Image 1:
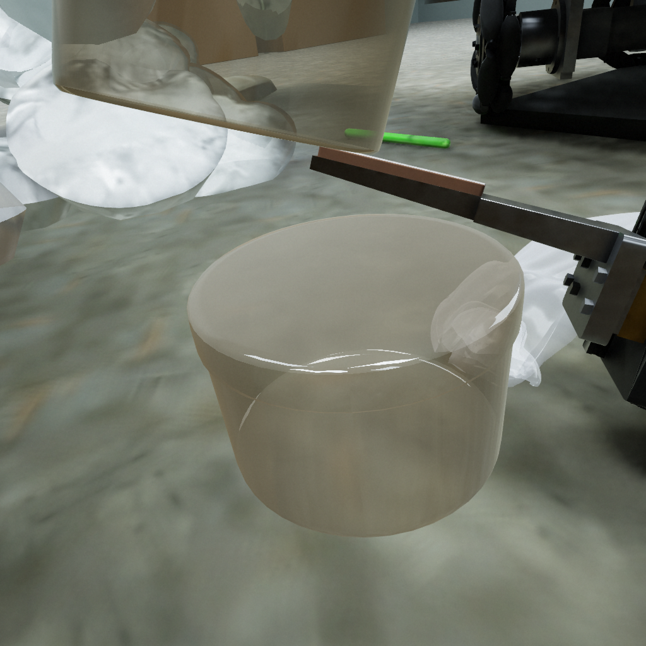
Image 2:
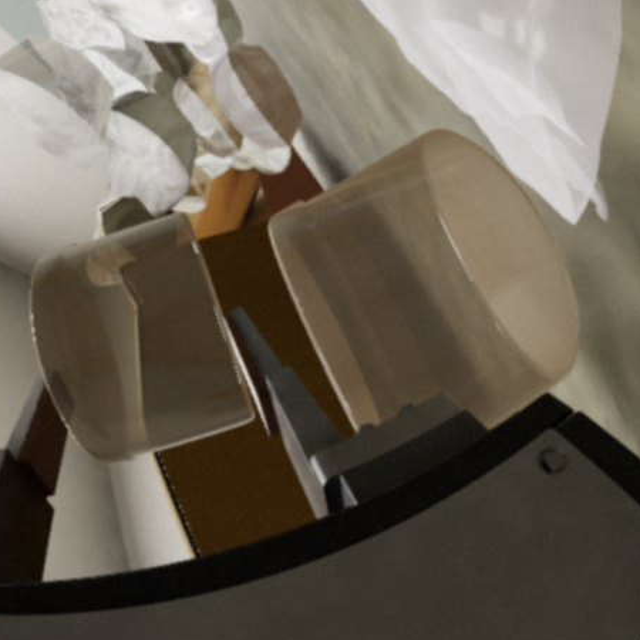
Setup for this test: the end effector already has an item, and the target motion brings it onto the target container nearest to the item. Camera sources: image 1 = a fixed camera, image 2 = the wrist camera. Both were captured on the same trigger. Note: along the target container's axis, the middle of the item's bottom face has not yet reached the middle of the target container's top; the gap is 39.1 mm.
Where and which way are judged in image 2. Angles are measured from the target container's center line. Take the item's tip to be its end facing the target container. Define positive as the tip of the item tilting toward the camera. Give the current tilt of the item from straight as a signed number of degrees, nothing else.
-20

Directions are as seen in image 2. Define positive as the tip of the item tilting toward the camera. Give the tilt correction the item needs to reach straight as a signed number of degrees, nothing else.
20

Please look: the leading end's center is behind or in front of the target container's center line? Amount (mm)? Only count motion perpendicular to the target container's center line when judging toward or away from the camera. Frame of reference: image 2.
26.0 mm behind

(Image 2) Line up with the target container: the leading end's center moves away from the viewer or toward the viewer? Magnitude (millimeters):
26.0 mm toward
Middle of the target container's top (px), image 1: (349, 270)
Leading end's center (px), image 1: (227, 124)
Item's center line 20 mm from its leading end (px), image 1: (236, 49)
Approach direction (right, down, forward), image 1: [0.11, 0.85, 0.52]
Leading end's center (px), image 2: (221, 314)
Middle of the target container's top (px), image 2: (337, 347)
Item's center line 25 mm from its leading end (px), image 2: (163, 333)
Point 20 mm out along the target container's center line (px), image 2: (283, 374)
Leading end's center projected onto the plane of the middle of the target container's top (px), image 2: (305, 269)
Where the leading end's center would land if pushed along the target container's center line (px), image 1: (252, 248)
